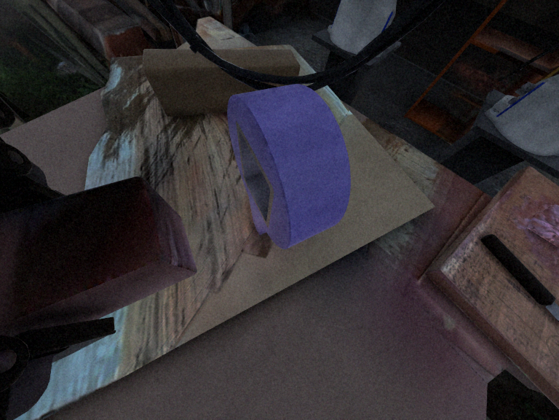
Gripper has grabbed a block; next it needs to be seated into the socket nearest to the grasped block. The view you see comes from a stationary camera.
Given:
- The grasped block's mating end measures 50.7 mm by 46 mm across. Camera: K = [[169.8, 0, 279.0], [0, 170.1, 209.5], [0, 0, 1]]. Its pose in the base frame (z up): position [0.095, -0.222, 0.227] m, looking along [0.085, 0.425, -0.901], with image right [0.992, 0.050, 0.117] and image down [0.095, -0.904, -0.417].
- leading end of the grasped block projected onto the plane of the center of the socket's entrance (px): (264,197)
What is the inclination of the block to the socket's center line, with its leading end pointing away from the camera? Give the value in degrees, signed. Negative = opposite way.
+0.5
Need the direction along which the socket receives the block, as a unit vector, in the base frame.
[0.87, 0.49, 0.00]
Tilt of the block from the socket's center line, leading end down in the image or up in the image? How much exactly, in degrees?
down, 0.2°
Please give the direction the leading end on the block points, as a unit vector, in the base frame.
[0.87, 0.49, -0.01]
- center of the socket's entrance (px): (254,181)
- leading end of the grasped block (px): (174,230)
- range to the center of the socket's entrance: 12.7 cm
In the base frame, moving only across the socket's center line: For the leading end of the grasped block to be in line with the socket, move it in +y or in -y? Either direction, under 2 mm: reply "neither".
+y
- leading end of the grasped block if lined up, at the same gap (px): (172,209)
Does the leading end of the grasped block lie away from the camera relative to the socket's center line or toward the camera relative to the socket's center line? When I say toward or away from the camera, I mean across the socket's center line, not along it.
toward
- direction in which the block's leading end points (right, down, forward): [0.89, -0.36, 0.29]
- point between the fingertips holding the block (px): (87,275)
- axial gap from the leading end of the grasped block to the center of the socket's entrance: 55.8 mm
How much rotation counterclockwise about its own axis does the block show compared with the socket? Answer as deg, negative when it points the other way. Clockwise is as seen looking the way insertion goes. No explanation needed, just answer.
+0.3
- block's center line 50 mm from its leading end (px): (64,271)
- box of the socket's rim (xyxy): [238, 129, 270, 222]
